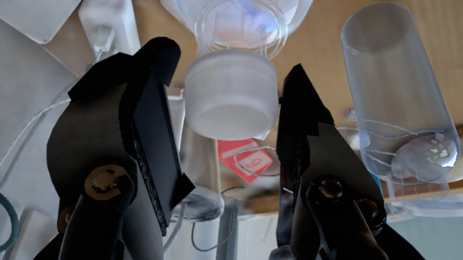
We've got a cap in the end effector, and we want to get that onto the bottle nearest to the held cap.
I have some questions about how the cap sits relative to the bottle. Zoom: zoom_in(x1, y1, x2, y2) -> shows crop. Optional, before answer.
zoom_in(150, 0, 280, 130)
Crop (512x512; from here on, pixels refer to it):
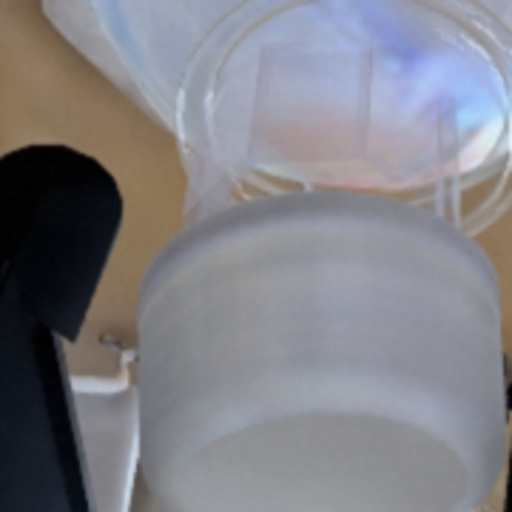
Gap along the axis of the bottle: 5.8 mm
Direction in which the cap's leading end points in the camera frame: [-0.02, -0.90, 0.44]
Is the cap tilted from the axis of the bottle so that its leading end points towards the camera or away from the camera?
Towards
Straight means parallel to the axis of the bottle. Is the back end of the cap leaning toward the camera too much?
No
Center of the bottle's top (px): (322, 251)
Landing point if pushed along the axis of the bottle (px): (323, 251)
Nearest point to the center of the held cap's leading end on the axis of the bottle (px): (317, 300)
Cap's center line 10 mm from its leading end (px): (321, 404)
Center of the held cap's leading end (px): (318, 300)
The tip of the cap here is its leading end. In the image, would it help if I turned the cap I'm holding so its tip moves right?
Yes
